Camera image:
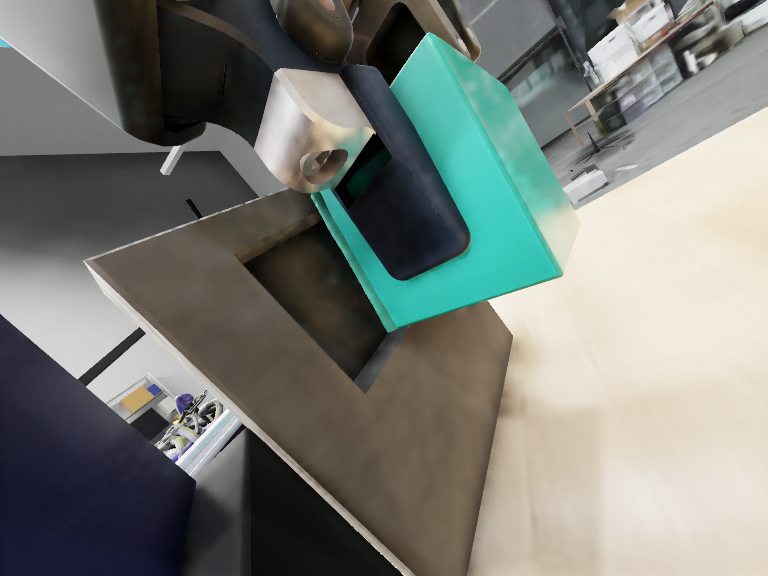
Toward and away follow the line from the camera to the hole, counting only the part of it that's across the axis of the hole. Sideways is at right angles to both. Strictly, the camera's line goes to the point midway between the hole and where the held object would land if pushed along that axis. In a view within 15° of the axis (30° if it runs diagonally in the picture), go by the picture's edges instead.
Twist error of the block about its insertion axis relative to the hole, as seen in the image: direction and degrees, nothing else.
clockwise 13°
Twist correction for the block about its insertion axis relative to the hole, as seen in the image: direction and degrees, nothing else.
counterclockwise 13°
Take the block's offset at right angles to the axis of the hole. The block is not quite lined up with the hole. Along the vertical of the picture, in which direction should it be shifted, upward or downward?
Downward
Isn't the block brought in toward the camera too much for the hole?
No
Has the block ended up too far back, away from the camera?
Yes
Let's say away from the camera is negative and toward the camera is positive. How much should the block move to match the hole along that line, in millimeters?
+20 mm
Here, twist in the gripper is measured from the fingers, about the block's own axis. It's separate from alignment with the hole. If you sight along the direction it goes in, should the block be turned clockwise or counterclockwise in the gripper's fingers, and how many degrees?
Counterclockwise, 9 degrees
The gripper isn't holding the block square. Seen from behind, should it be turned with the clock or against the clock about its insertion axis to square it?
It should be turned against the clock.
